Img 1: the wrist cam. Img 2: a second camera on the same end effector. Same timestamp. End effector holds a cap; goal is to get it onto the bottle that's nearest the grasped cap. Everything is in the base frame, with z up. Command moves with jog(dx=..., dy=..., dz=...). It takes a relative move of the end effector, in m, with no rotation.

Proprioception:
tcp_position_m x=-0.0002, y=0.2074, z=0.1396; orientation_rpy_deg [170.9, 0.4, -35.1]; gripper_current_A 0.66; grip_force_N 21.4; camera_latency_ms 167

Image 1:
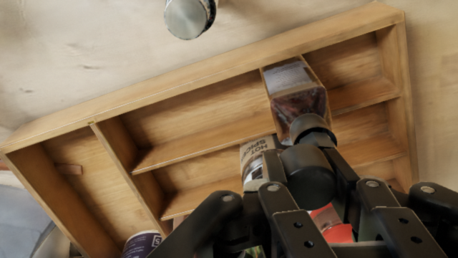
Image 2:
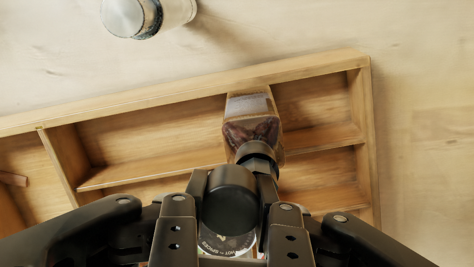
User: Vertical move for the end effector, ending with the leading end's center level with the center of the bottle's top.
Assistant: jog(dx=0.0000, dy=0.0000, dz=-0.0073)
